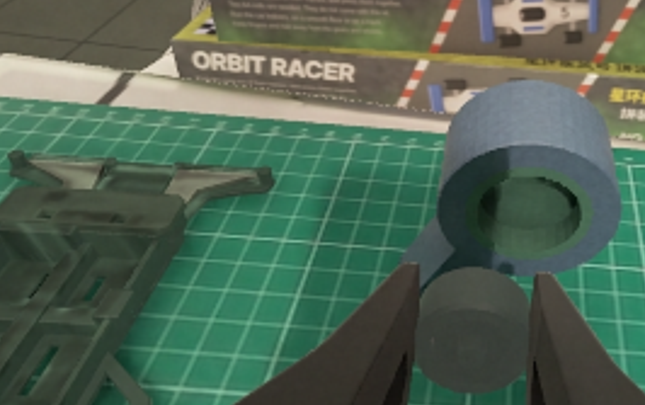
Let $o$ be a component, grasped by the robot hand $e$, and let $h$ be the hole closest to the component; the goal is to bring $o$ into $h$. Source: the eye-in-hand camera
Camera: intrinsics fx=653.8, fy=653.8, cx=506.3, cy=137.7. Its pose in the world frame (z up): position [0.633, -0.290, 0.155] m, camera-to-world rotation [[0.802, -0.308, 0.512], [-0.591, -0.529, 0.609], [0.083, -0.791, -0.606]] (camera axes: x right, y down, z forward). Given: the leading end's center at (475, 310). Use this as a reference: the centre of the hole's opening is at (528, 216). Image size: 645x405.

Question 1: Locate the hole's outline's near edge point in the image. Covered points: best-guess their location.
(530, 176)
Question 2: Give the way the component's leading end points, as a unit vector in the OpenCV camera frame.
[0.01, -0.44, 0.90]
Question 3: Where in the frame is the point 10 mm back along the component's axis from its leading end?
(472, 348)
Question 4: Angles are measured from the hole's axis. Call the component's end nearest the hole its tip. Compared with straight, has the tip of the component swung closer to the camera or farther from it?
farther
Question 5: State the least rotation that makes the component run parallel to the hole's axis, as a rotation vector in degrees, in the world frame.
[9, -7, 1]
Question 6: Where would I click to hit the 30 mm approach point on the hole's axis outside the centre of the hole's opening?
(530, 326)
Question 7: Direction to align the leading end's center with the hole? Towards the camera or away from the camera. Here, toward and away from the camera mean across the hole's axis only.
Away
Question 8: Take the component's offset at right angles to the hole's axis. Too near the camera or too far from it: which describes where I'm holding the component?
Too near the camera.
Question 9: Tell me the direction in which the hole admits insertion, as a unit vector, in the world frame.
[0.61, 0.80, 0.00]
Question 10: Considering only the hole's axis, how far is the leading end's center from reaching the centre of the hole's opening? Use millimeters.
29 mm
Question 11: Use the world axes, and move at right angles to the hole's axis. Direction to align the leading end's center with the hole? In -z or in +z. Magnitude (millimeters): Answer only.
3 mm -z
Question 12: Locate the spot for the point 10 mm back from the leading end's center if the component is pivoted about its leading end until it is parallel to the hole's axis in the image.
(472, 356)
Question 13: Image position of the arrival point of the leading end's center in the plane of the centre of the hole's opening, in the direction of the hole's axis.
(482, 204)
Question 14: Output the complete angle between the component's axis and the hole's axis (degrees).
11
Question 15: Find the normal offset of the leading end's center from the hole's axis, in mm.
11
